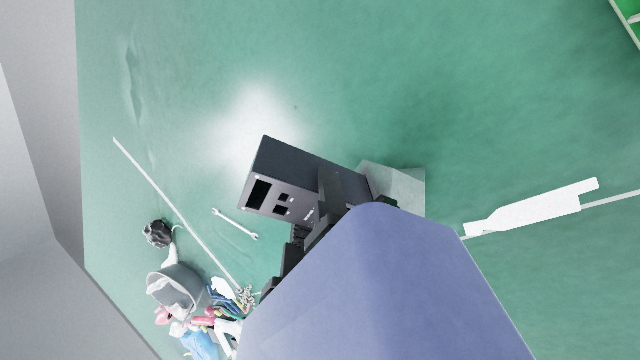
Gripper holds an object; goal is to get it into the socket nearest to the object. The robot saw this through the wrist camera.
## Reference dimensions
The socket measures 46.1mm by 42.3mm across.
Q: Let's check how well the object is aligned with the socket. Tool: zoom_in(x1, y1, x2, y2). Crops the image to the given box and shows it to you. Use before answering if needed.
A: zoom_in(260, 100, 450, 290)
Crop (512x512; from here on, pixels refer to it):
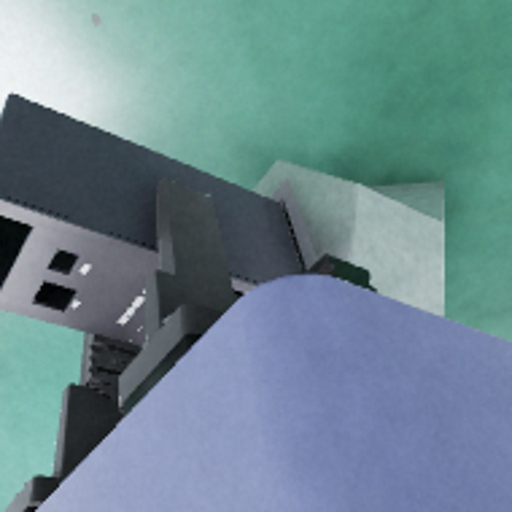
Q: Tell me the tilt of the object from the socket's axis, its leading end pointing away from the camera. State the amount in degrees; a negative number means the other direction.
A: 0
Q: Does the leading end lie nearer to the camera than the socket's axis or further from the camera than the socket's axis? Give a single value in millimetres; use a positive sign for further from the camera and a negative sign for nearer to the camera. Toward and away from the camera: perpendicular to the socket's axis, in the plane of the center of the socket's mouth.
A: -2.4
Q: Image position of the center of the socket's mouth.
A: [259, 283]
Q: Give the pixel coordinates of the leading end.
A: [261, 286]
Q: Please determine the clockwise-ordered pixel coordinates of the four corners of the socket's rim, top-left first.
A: [282, 196], [317, 300], [234, 374], [217, 270]
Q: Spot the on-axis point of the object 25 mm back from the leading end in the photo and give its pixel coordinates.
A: [197, 265]
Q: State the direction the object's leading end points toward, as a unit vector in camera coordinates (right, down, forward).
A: [0.88, 0.32, 0.35]
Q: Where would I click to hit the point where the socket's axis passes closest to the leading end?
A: [258, 282]
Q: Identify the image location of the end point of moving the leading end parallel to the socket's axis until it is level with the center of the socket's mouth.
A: [262, 287]
